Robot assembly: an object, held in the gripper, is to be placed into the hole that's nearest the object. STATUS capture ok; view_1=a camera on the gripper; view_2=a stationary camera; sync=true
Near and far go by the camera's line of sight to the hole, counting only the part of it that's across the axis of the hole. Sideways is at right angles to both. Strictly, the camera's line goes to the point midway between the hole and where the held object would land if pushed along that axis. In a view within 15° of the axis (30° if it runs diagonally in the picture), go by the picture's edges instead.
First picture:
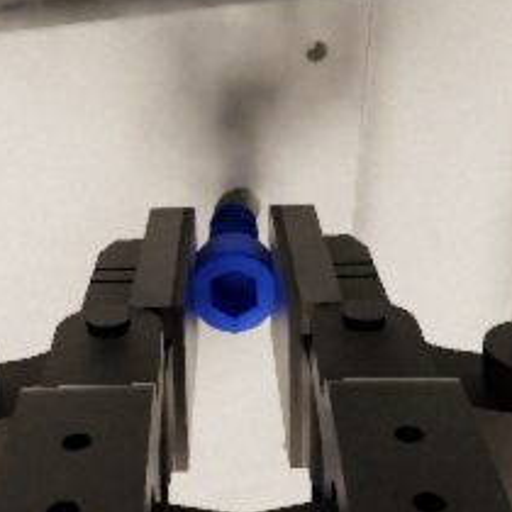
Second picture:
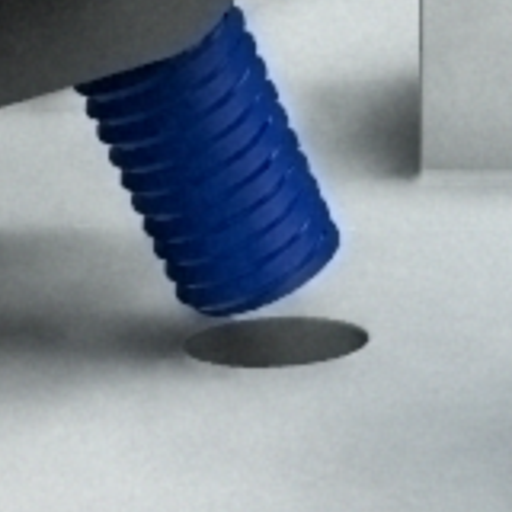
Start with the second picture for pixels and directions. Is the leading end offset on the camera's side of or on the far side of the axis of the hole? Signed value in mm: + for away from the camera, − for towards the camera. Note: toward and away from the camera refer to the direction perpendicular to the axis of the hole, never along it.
-2.2

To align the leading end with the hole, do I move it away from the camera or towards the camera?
away

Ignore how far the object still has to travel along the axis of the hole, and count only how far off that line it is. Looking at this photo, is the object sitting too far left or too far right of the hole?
It's sitting too far left.

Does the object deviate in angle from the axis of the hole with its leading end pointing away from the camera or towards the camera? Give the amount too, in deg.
away, 13.2°

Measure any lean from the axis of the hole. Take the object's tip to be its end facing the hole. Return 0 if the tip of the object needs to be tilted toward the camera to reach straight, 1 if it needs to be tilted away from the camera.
0

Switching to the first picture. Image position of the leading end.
(233, 225)

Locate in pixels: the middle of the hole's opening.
(238, 210)

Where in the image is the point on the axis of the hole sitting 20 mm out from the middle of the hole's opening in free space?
(278, 280)

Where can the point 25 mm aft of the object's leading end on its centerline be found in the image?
(233, 284)

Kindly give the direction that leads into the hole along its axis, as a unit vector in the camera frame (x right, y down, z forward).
[-0.31, -0.44, 0.84]

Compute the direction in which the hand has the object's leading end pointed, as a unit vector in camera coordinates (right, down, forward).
[0.01, -0.20, 0.98]

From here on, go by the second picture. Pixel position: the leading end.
(259, 268)

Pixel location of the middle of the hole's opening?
(275, 339)

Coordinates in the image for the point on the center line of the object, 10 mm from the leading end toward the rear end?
(175, 87)

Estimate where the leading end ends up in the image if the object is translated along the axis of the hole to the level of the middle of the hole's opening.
(261, 352)

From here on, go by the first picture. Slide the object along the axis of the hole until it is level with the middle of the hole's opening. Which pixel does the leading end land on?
(225, 212)
